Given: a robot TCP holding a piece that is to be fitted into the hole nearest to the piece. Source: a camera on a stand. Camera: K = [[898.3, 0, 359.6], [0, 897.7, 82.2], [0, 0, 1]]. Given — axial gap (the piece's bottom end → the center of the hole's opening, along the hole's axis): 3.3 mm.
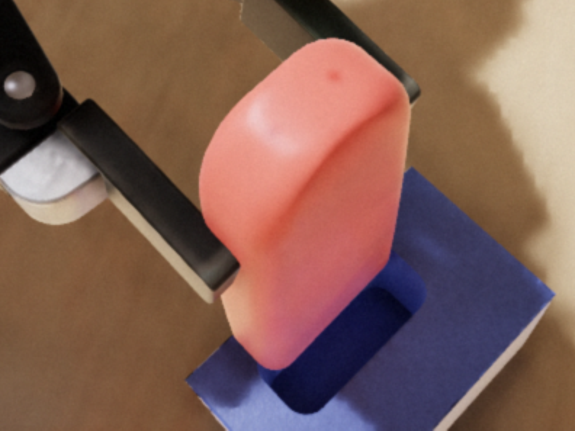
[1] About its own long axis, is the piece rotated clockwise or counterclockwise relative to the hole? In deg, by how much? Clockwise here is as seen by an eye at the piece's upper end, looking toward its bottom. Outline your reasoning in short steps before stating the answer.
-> Across its bottom, its midline runs from [248, 352] to [371, 227]
Matched to the hole, that would run from [246, 350] to [373, 229]
So it's rolled about 1° counterclockwise
Answer: counterclockwise, 1°

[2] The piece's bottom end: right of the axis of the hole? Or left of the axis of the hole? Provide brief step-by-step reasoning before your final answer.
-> Bottom at [312, 288], hole at [343, 325]
Gap along the axis ≈ 3.3 mm
Pushed straight in, it lands at [312, 291]
Its miss has a component of 26.7 px left
Scale that way ≈ 4.02 px/mm
Offset = 26.7 / 4.02 = 6.6 mm
Answer: left

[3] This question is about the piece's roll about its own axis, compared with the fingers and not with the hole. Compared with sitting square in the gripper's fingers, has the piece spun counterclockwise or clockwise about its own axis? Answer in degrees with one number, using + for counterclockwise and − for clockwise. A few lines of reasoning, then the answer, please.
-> Across its bottom, its midline runs from [248, 352] to [371, 227]
Square in the fingers, that would run from [248, 352] to [371, 227]
So it's rolled about 0°
Answer: 0

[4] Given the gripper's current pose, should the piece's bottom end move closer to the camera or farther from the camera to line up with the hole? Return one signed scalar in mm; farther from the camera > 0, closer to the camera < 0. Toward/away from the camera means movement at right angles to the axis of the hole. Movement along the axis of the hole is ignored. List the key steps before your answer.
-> Bottom at [312, 288], hole at [343, 325]
Gap along the axis ≈ 3.3 mm
Pushed straight in, it lands at [312, 291]
Its miss has a component of 37.4 px farther from the camera
Scale that way ≈ 3.98 px/mm
Offset = 37.4 / 3.98 = 9.4 mm
Answer: -9.4

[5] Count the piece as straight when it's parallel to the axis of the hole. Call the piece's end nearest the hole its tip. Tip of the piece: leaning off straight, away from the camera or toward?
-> Away

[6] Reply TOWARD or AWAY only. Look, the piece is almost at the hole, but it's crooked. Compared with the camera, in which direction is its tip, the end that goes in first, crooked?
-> AWAY

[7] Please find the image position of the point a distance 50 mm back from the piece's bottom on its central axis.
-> [310, 229]

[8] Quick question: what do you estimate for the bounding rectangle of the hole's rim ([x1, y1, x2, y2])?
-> [258, 245, 425, 414]

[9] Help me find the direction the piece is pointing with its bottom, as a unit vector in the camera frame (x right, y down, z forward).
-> [-0.04, 0.44, 0.90]

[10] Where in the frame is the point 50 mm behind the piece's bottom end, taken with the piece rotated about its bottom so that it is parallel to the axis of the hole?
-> [300, 213]
